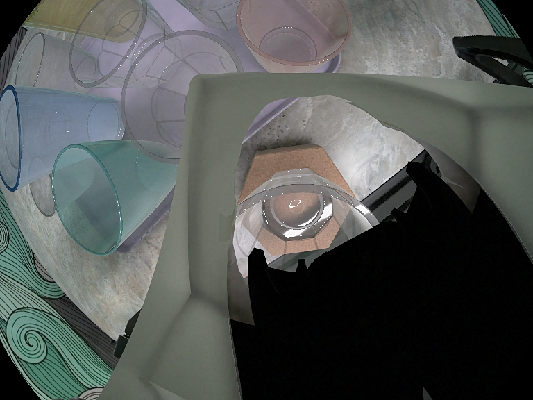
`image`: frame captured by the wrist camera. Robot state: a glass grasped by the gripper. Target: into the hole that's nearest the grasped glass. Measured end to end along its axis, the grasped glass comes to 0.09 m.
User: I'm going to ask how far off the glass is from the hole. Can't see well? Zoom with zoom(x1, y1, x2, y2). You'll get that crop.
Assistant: zoom(190, 90, 380, 280)
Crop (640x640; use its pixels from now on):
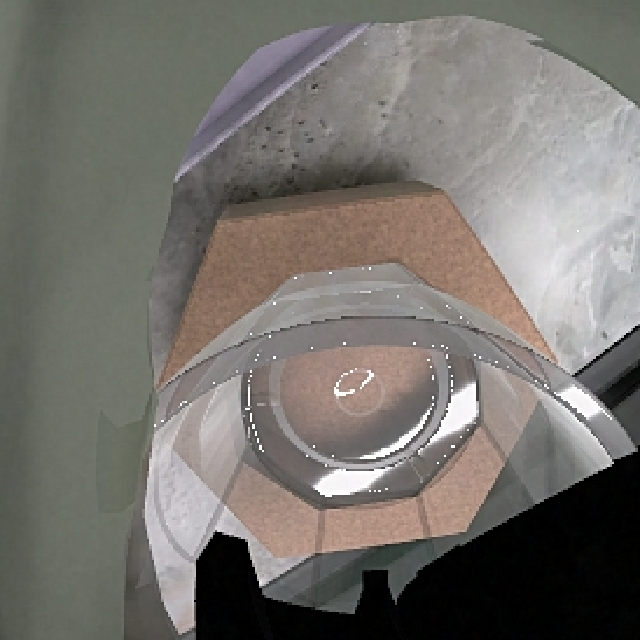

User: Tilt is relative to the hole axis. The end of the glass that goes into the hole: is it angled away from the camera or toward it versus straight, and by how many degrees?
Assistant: Away from the camera, 2°

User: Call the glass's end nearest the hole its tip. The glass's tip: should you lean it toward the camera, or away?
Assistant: toward

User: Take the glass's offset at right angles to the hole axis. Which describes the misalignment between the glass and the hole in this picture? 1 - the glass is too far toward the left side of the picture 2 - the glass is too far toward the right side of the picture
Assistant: 2

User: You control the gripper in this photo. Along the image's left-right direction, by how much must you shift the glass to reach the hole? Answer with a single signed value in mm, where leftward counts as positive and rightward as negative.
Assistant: +1.2 mm

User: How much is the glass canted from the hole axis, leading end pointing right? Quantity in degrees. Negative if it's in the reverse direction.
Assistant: 4

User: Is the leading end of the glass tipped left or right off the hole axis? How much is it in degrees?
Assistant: Right, 4 deg

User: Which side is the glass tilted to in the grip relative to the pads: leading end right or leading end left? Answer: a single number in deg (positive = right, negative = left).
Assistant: -1

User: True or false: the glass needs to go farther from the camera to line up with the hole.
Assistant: True

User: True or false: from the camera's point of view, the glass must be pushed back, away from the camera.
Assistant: True
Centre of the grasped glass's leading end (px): [359, 387]
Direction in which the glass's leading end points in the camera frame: [0.11, -0.32, 0.94]
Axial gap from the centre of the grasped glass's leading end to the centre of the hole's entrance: 6.4 mm
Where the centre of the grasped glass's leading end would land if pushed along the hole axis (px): [356, 378]
